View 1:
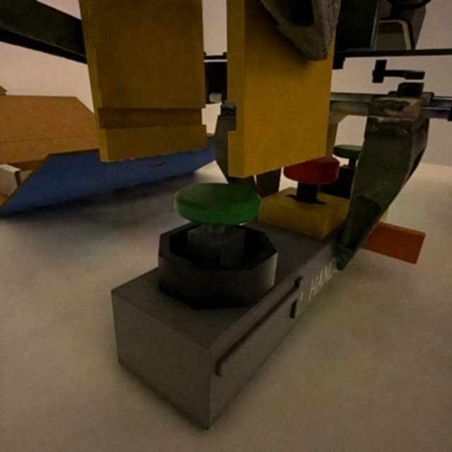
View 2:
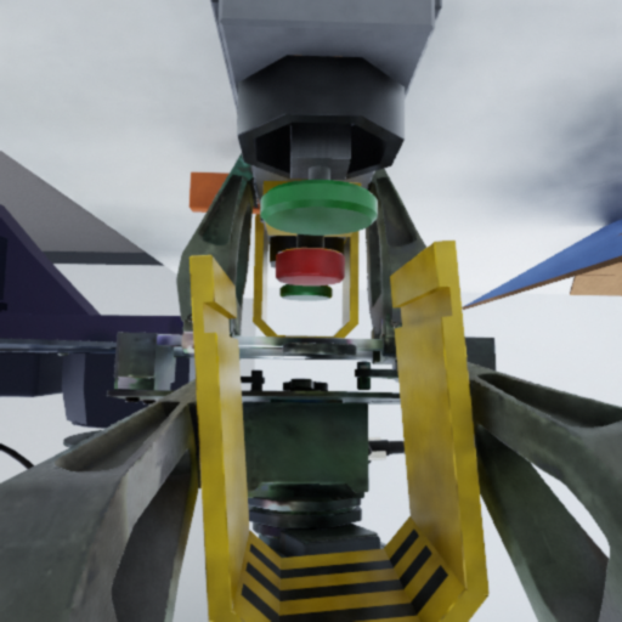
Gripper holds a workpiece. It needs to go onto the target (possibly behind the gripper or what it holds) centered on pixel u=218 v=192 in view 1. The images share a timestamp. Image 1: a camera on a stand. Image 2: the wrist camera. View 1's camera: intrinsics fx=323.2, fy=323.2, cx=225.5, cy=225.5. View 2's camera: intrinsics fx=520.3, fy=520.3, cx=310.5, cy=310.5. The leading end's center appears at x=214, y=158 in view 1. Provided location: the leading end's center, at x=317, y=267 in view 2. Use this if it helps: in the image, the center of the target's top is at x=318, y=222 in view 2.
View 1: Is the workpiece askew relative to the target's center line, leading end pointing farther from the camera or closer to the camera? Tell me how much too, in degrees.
closer, 3°
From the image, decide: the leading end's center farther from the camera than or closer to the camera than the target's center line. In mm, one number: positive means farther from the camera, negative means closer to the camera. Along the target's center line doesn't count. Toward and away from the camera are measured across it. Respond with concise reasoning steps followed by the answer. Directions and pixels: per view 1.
View 1: leading end at x=214, y=158, target at x=218, y=192
View 2: leading end at x=317, y=267, target at x=318, y=222
Let g be the gap along the axis, d the offset away from view 1's camera, and s the offset to the right in view 1
s ≈ -1.8 mm
In view 1 it looks 11.7 mm out along the axis: 0.96 g + 0.28 d = 11.7
In view 2 it looks -0.1 mm across the axis (right is positive): 0.58 d - 0.82 s = -0.1
Solving: g = 13.0 mm, d = -2.7 mm
So: -2.7
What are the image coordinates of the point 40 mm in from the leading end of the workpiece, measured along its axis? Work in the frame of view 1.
x=211, y=24
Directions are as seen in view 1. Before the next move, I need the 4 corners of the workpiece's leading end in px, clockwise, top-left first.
x=100, y=161, x=199, y=148, x=325, y=155, x=245, y=178
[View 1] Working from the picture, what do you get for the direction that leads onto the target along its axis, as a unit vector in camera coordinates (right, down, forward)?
[-0.05, 0.92, 0.38]
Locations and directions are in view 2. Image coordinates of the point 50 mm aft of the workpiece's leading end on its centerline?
x=331, y=457
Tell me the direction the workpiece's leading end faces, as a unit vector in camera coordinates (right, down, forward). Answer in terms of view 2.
[-0.07, -0.99, 0.08]
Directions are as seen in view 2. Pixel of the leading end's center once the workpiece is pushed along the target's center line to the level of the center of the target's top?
x=318, y=219
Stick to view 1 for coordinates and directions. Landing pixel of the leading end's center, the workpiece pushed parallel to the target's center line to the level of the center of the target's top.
x=213, y=194
